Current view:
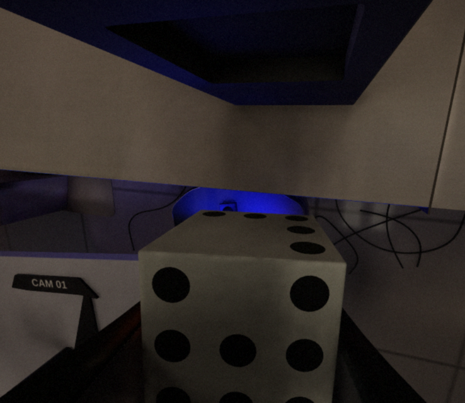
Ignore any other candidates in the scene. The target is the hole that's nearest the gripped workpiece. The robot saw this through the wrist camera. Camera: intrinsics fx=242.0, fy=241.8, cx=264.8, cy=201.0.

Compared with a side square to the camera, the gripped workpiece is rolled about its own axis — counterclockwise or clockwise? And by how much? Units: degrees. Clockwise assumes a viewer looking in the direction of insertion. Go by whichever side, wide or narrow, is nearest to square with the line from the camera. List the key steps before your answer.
Across its leading end, its midline runs from [177, 223] to [326, 231]
Square to the camera, that would run from [175, 224] to [324, 229]
So it's rolled about 5° counterclockwise
Final answer: 5 degrees counterclockwise
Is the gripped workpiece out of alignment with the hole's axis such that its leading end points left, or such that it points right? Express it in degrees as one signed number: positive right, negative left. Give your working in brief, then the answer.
Leading end at [251, 227]
50 mm back along its center line: [247, 341]
If it were straight, that would be at [249, 334]
The difference has a component of 2.3 px left
At about 2.33 px/mm, that's 2.3 / 2.33 = 1.0 mm
Its rear end leans asin(1.0 / 50) = 1° that way, so its leading end points right
Final answer: 1
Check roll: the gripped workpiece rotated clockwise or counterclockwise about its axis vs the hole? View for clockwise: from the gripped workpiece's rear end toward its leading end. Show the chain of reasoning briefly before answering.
Across its leading end, its midline runs from [177, 223] to [326, 231]
Matched to the hole, that would run from [184, 219] to [327, 235]
So it's rolled about 11° clockwise
Final answer: Clockwise
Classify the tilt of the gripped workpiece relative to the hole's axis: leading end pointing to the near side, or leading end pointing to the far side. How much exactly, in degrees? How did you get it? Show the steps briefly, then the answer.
If it were straight, the gripped workpiece would be seen about 110° from end-on
It's seen about 106° from end-on
Its rear end leans 110 - 106 = 4° to the near side, so its leading end points to the far side
Final answer: 4 degrees to the far side
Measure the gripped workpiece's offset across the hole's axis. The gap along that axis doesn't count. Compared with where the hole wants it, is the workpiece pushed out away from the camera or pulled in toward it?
Pulled in
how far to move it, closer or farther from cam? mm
farther, 5.8 mm
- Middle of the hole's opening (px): [255, 60]
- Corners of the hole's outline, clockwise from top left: [101, 26], [366, 2], [343, 80], [211, 83]
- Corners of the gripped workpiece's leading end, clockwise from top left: [136, 249], [200, 208], [314, 214], [348, 262]
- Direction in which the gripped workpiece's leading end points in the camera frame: [0.04, -0.98, -0.17]
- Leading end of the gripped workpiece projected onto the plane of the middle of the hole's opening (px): [253, 55]
